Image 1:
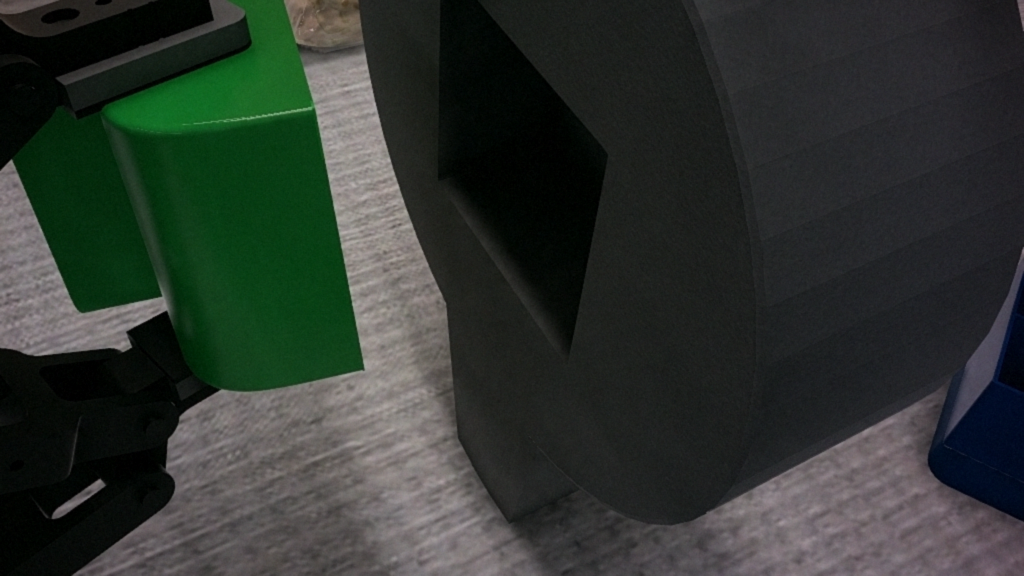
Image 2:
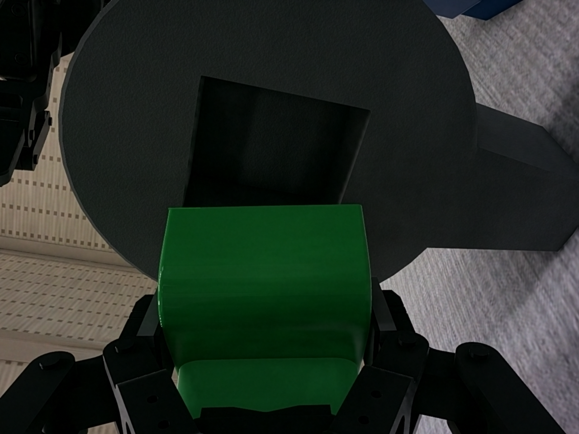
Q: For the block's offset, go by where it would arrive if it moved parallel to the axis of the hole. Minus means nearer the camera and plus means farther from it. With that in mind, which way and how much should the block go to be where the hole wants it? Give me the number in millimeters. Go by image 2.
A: -20.5 mm

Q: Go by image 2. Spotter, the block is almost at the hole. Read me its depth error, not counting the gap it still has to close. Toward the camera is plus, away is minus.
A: -20.5 mm

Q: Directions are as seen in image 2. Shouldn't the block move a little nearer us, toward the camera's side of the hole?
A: Yes

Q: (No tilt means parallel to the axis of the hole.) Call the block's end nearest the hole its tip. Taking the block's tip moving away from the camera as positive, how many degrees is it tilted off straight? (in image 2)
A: -13°

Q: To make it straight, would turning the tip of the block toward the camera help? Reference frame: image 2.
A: No

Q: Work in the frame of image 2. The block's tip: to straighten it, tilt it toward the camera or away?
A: Away, by 13°.

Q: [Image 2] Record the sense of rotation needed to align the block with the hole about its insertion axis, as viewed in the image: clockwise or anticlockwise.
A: clockwise

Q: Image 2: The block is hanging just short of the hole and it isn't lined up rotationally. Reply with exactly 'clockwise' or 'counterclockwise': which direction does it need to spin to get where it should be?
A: clockwise

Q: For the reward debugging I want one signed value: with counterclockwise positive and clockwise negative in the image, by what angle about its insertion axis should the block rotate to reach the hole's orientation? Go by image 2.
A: -13°
